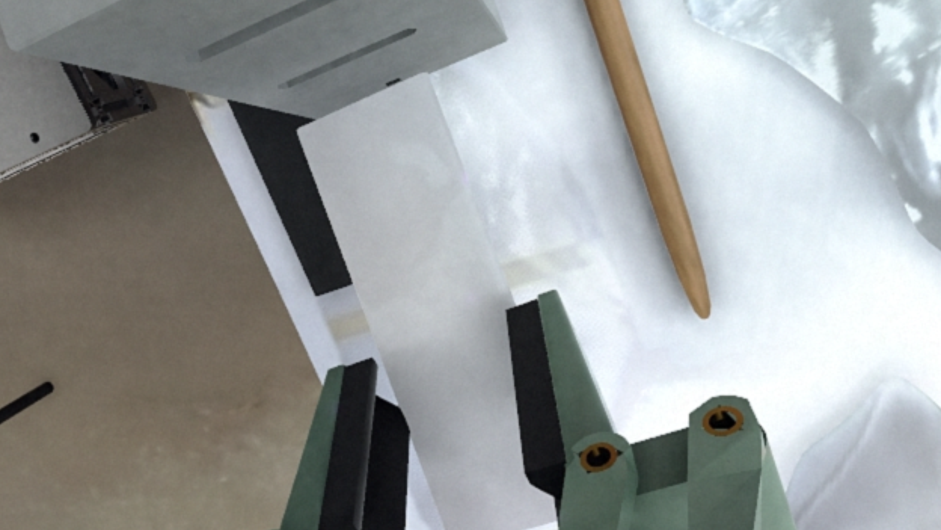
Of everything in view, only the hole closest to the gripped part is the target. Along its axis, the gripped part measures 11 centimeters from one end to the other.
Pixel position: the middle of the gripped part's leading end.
[360, 101]
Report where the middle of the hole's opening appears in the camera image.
[345, 59]
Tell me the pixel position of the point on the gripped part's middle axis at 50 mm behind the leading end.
[432, 294]
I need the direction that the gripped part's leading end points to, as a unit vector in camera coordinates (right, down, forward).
[-0.35, -0.94, 0.04]
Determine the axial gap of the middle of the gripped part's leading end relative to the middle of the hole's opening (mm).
11.1 mm
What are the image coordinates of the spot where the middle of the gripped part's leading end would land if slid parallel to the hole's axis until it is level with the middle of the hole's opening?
[344, 58]
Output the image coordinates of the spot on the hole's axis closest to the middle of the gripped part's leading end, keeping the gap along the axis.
[360, 102]
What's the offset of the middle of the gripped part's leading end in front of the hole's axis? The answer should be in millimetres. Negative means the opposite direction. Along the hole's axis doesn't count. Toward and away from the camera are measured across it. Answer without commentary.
0.8
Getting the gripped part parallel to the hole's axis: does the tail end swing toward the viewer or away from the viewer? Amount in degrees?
Away, 3 deg
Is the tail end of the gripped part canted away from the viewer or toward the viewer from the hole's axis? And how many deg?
Toward, 3 deg
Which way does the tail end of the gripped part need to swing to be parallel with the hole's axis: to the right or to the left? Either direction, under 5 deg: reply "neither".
neither
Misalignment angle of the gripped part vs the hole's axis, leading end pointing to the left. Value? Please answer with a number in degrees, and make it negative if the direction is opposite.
1
